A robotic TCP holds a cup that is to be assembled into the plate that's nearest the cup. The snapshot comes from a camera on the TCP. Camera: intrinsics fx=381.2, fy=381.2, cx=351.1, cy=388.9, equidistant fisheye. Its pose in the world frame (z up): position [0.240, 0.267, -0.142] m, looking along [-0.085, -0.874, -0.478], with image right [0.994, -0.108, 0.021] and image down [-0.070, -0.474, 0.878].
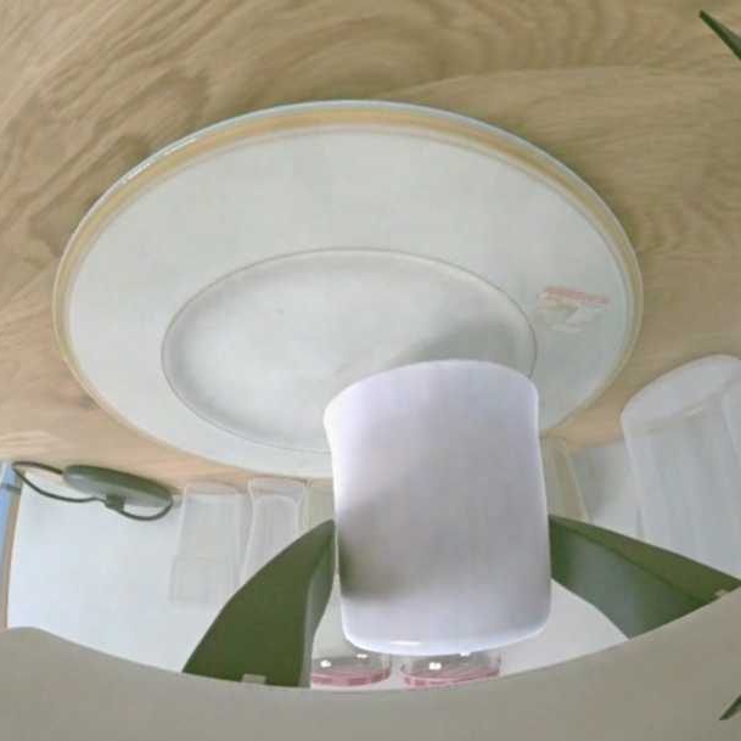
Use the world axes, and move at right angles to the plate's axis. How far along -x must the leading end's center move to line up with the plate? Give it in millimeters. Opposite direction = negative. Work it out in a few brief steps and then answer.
Move right ≈ -34.8 mm, along [1.00, 0.01, 0.00]
Move to the far side ≈ 17.4 mm, along [0.01, -1.00, 0.00]
x: -34.8 × 1.0 + 17.4 × 0.01 = -34.6 mm
Answer: 34.6
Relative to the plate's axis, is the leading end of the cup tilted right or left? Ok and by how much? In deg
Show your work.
Leading end at (432, 418)
50 mm back along its center line: (443, 546)
If it were straight, that would be at (444, 546)
The difference has a component of 1.4 px left
At about 2.81 px/mm, that's 1.4 / 2.81 = 0.5 mm
Its tail end leans asin(0.5 / 50) = 1° that way, so its leading end points right
Answer: 1° right
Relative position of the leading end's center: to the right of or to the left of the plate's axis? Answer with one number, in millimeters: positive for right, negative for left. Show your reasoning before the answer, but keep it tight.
Leading end at (432, 418), plate at (348, 408)
Gap along the axis ≈ 15.3 mm
Pushed straight in, it lands at (427, 384)
Its miss has a component of 80.6 px right
Scale that way ≈ 2.32 px/mm
Offset = 80.6 / 2.32 = 34.7 mm
Answer: 34.7
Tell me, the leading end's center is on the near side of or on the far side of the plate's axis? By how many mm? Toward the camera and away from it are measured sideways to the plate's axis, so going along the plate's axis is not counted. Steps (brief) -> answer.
Leading end at (432, 418), plate at (348, 408)
Gap along the axis ≈ 15.3 mm
Pushed straight in, it lands at (427, 384)
Its miss has a component of 18.5 px to the near side
Scale that way ≈ 1.06 px/mm
Offset = 18.5 / 1.06 = 17.5 mm
Answer: 17.5 mm to the near side
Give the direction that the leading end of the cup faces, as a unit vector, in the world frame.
[0.01, -0.01, -1.00]
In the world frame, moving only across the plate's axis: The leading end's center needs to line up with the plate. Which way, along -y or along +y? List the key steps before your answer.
Move right ≈ -34.8 mm, along [1.00, 0.01, 0.00]
Move to the far side ≈ 17.4 mm, along [0.01, -1.00, 0.00]
y: -34.8 × 0.01 + 17.4 × -1.0 = -17.7 mm
Answer: -y
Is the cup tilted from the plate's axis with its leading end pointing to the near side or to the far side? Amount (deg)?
1° to the far side
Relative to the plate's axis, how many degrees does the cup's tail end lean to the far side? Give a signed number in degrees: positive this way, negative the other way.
-1
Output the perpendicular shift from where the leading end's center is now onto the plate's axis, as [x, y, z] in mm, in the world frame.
[-34.7, -17.6, 0.0]
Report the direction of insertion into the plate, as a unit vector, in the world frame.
[0.00, 0.00, -1.00]
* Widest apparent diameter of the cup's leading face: 215 px
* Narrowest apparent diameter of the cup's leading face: 93 px
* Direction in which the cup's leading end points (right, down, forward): [-0.01, -0.87, 0.49]
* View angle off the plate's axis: 64°
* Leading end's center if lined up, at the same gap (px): (349, 439)
